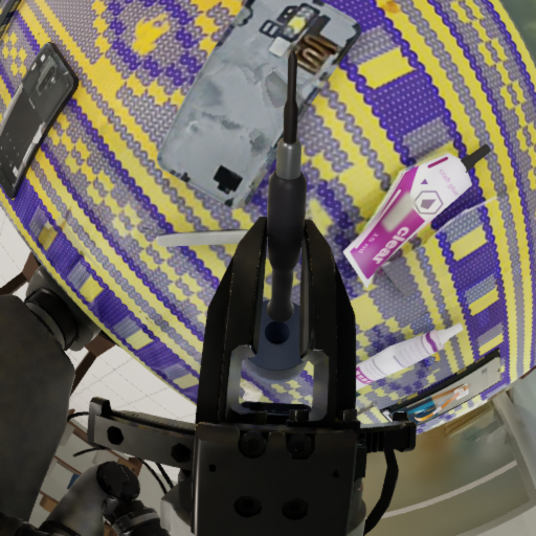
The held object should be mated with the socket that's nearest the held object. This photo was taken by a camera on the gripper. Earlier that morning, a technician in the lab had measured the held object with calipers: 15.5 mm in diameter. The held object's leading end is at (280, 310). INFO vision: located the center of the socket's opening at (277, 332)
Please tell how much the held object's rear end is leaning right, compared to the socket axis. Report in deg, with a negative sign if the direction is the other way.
-1
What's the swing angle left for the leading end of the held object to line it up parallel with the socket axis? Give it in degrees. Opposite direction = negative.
1
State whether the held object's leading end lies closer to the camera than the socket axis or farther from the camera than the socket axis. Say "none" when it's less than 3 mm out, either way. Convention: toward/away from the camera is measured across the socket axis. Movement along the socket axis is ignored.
farther
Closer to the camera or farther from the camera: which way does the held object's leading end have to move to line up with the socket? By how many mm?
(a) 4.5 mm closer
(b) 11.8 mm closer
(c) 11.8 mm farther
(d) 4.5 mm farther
a
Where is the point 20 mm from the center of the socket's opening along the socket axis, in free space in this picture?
(278, 318)
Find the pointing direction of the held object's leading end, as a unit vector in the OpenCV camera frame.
[0.01, 0.61, 0.79]
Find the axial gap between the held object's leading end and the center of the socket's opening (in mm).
21.2 mm
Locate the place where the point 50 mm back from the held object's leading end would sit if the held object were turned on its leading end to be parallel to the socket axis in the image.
(285, 255)
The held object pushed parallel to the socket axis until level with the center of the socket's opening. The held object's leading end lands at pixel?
(278, 326)
